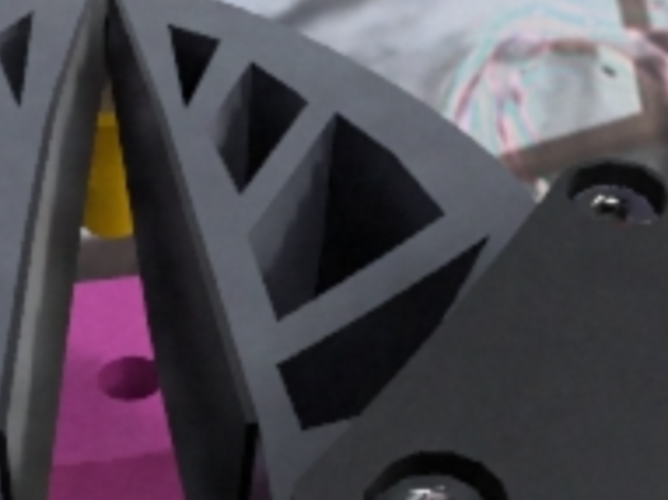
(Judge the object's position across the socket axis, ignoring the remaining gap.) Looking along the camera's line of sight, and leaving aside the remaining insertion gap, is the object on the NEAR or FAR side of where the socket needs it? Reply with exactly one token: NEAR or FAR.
NEAR
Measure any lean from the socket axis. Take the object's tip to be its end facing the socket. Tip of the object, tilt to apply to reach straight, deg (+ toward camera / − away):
4°
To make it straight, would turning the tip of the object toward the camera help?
Yes
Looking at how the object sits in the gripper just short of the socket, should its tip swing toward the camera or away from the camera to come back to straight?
Its tip should swing 4° toward the camera.
